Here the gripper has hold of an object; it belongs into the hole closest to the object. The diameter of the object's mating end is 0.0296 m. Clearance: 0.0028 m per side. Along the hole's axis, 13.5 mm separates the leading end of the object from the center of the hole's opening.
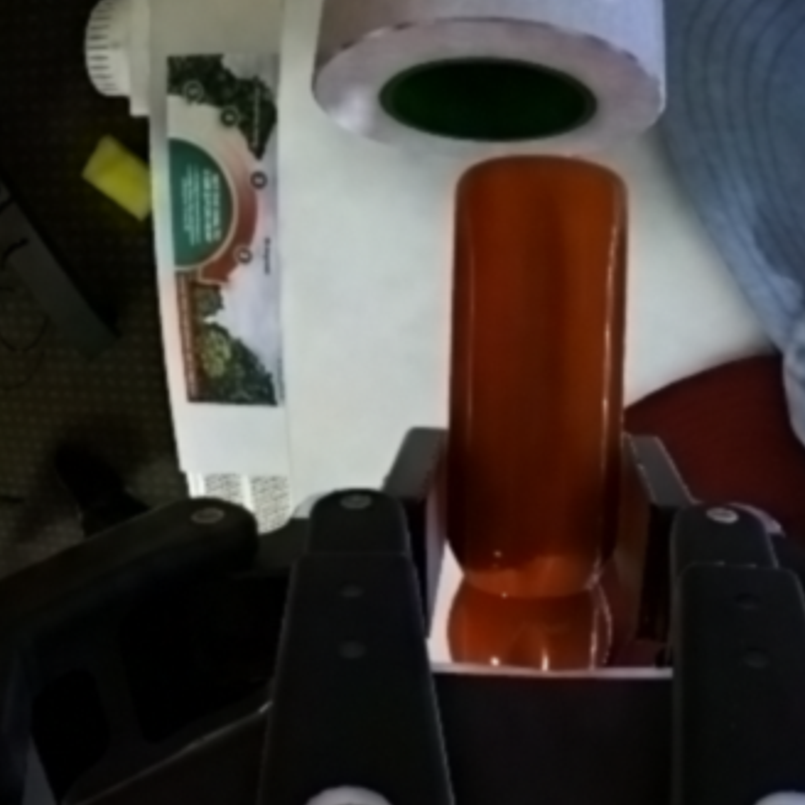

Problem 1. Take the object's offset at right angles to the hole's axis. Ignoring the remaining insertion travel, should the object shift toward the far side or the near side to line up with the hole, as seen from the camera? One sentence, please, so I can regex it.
It should shift toward the far side.

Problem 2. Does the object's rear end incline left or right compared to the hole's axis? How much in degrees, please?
Right, 1°

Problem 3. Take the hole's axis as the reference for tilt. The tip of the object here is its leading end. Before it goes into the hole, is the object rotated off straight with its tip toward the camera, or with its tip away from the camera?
It's rotated with its tip toward the camera.

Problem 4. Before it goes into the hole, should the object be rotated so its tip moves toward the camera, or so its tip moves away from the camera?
It should be rotated so its tip moves away from the camera.

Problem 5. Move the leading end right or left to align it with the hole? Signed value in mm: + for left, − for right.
10
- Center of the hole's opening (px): [487, 104]
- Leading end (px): [542, 168]
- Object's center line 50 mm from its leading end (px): [534, 461]
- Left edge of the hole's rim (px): [390, 103]
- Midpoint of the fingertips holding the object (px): [533, 480]
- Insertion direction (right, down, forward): [0.04, -1.00, 0.01]
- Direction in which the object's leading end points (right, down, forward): [0.03, -0.99, -0.10]
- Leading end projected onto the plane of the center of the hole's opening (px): [544, 97]
